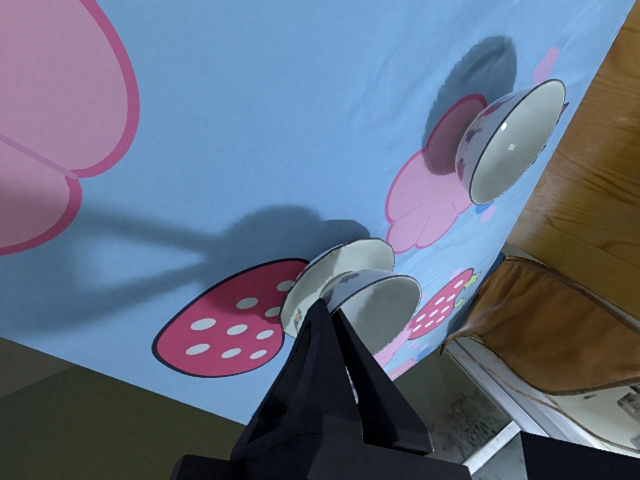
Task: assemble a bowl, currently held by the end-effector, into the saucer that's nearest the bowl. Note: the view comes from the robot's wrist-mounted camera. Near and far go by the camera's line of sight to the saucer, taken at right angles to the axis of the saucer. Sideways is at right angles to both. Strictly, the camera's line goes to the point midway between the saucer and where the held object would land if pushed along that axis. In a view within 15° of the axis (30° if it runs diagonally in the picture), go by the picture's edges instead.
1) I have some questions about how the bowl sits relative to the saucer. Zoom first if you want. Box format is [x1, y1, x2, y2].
[210, 130, 480, 400]
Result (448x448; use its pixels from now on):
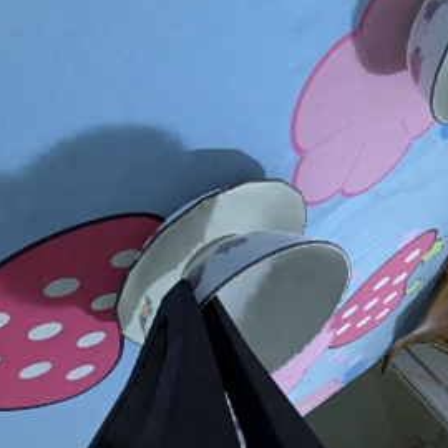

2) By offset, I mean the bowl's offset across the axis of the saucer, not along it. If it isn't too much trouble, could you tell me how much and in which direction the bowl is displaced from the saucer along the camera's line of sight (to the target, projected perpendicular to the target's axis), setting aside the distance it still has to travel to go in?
16.4 mm toward the camera

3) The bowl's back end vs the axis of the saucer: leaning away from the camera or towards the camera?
Towards

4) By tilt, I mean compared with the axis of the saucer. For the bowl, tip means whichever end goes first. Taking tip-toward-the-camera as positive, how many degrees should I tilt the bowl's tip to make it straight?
5.1 degrees

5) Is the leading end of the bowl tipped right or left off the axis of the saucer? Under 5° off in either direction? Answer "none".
none
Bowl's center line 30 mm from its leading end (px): [254, 316]
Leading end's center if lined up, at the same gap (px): [227, 280]
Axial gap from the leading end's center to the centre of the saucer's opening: 6.3 mm
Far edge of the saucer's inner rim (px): [247, 306]
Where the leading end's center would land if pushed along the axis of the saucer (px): [210, 258]
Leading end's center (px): [218, 267]
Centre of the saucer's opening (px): [220, 271]
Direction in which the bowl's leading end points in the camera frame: [-0.44, -0.53, 0.73]
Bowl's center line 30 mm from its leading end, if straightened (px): [257, 317]
